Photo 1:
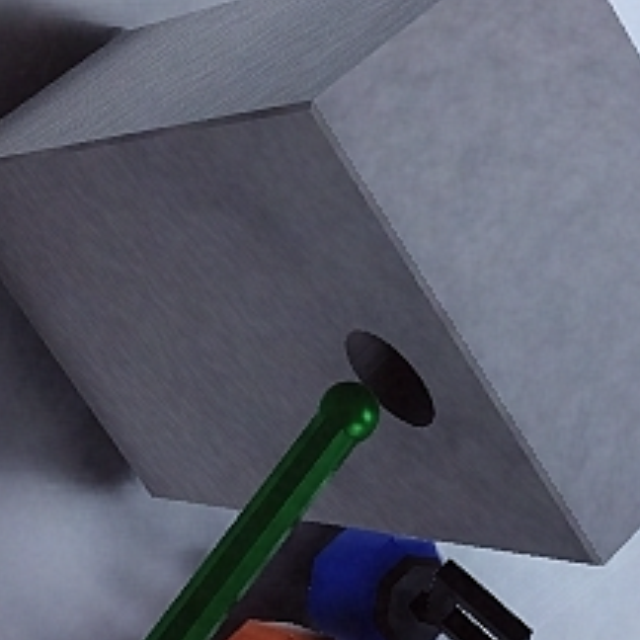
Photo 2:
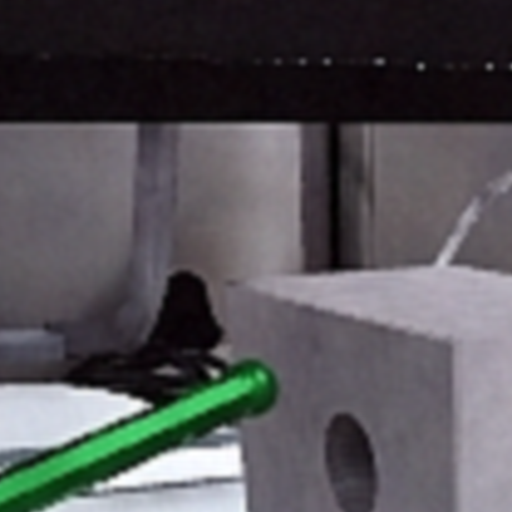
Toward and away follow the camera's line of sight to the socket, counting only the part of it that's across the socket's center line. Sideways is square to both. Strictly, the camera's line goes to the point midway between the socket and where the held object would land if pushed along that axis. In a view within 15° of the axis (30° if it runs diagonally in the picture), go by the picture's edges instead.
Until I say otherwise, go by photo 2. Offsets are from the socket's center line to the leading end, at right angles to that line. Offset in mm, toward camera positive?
-2 mm

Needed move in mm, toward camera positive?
2 mm

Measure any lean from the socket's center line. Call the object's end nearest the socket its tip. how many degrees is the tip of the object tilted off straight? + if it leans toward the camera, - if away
-13°

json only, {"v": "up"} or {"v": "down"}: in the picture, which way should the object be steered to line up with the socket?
{"v": "down"}

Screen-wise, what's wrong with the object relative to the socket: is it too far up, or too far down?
It's too far up on the screen.

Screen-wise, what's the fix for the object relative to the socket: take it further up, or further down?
Take it further down on the screen.

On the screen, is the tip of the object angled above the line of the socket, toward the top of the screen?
Yes

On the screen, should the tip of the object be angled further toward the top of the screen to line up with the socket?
No
